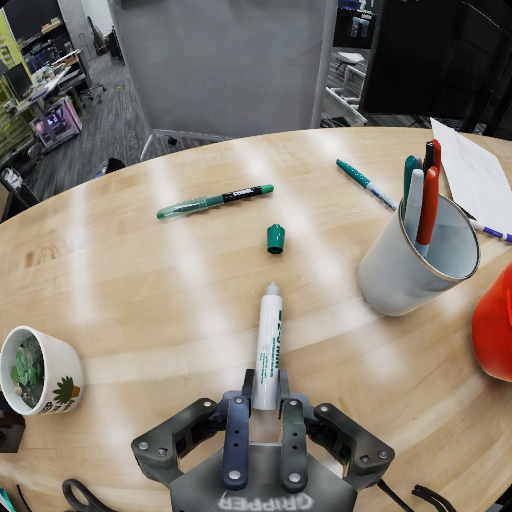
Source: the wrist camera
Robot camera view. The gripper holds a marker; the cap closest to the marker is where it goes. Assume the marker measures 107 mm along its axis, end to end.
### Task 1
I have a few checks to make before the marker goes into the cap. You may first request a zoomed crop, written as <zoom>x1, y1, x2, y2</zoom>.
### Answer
<zoom>200, 230, 310, 340</zoom>
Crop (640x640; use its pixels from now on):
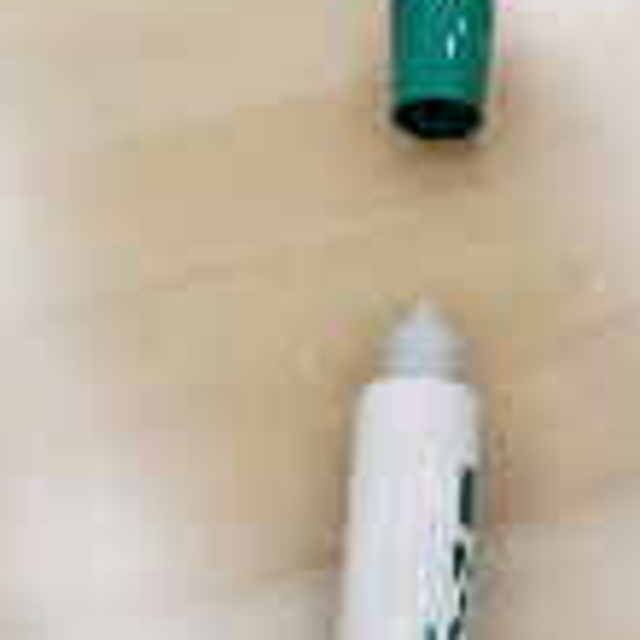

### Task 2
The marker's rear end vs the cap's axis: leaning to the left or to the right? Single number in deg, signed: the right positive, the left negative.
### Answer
0

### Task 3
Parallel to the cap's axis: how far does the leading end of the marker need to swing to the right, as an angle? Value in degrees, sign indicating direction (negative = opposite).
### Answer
0

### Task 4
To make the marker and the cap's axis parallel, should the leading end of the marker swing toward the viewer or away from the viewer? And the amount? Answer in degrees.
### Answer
0°

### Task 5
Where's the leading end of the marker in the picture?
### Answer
[425, 297]

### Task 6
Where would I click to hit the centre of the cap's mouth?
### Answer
[436, 119]

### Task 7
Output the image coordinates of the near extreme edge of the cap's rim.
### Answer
[437, 97]

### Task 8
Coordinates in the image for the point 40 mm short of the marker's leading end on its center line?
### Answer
[409, 562]

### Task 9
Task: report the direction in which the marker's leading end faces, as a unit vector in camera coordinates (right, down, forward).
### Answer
[0.08, -0.88, 0.47]

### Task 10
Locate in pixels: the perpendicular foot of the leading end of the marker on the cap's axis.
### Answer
[427, 300]

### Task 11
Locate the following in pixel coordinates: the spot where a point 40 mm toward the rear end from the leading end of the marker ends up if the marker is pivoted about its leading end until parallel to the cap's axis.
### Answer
[408, 562]

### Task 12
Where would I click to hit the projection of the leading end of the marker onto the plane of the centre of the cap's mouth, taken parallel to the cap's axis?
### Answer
[435, 116]
